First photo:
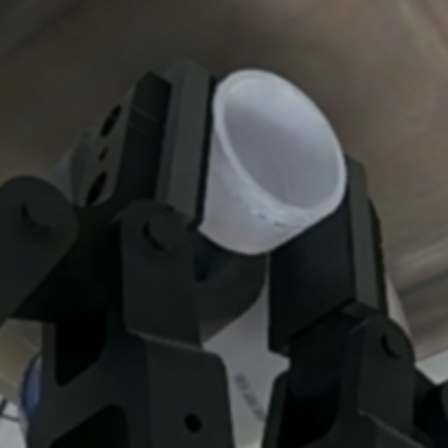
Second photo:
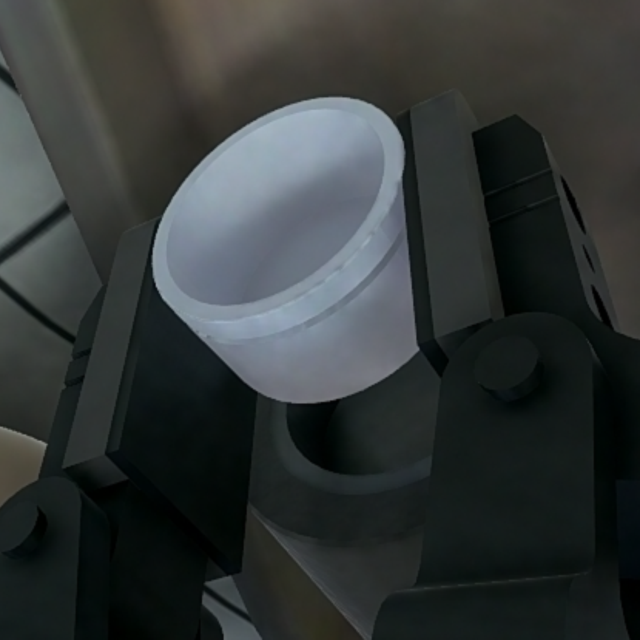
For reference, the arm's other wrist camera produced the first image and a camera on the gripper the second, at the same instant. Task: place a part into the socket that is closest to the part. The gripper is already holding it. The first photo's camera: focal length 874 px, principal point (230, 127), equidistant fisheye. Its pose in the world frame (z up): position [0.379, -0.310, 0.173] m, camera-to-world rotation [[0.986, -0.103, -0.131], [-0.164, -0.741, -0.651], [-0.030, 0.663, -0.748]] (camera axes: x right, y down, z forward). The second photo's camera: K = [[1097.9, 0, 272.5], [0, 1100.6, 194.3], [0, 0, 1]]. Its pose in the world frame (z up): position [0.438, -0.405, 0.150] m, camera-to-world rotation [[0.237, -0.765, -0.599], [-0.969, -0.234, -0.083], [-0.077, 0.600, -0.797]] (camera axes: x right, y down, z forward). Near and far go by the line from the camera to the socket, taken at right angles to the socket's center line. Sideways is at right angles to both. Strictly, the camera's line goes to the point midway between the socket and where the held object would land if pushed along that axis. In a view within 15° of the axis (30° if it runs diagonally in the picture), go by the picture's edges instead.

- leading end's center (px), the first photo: (228, 183)
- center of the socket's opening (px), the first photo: (174, 213)
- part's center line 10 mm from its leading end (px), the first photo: (260, 159)
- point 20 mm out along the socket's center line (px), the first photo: (233, 158)
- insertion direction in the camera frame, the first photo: [-0.60, 0.59, 0.54]
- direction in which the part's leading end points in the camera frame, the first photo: [-0.60, 0.49, 0.63]
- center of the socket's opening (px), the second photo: (395, 368)
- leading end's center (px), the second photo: (343, 293)
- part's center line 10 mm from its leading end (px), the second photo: (301, 240)
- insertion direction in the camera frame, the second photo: [0.50, 0.72, 0.49]
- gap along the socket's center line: 16.5 mm
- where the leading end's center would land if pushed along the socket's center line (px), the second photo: (406, 384)
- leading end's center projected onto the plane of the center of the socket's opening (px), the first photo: (179, 228)
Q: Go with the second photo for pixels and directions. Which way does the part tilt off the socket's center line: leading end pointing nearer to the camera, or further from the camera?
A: further
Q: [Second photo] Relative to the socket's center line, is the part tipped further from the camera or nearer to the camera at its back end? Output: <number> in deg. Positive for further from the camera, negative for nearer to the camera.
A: -7
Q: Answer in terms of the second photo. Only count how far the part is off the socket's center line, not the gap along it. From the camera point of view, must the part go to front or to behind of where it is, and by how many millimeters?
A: To behind, 3.5 mm
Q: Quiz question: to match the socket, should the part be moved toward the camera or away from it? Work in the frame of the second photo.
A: Away from it
